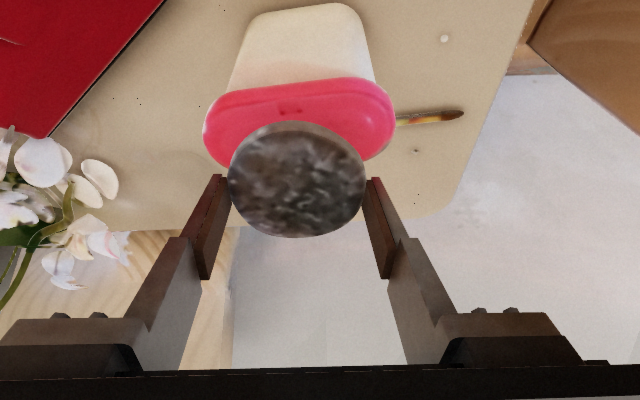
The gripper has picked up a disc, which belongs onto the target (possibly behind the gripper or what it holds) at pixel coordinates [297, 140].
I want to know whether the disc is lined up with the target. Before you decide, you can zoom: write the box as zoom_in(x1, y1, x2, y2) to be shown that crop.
zoom_in(120, 0, 490, 370)
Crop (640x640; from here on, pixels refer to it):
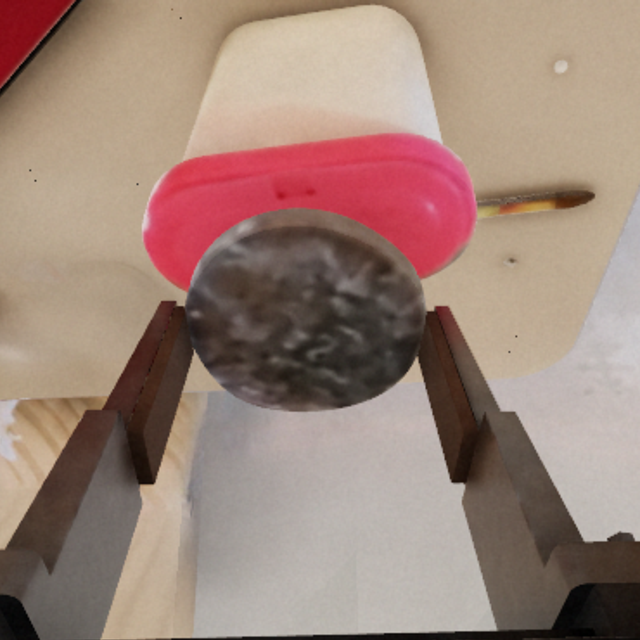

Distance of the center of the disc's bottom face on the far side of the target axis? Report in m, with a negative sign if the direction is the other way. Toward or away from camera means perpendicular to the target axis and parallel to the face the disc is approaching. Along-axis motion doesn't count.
-0.0003

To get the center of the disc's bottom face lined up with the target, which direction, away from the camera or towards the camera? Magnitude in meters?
0.0003 m away

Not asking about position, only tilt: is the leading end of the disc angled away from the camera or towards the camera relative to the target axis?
Away

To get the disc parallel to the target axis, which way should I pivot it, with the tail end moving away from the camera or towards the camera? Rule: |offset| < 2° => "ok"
Away
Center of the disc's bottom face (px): (305, 315)
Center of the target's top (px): (306, 242)
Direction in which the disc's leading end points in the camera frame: [-0.04, -0.71, 0.71]

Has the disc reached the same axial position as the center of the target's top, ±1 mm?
No
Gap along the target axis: 0.0299 m
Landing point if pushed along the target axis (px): (308, 241)
